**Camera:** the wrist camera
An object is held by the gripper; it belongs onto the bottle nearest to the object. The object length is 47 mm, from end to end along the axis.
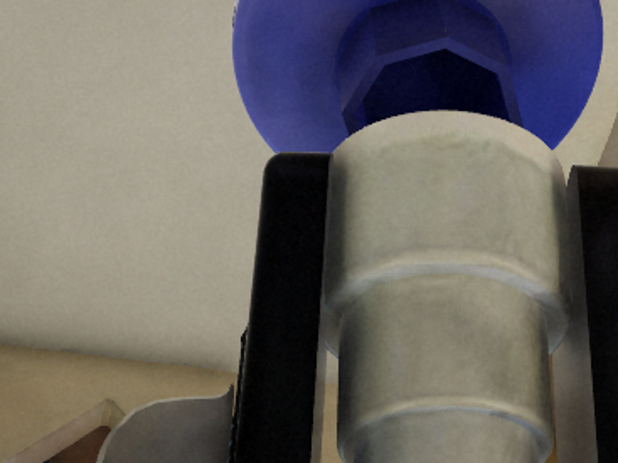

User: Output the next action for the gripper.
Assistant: Swing the object's tail end 9° right and 20° closer to the camera, pivoting on its leading end. Then guide it straight on.
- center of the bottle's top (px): (433, 120)
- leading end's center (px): (442, 185)
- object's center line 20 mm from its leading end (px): (442, 346)
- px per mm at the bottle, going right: 8.2
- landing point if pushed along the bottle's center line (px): (431, 123)
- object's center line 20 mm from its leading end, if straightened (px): (463, 297)
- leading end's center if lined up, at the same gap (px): (445, 182)
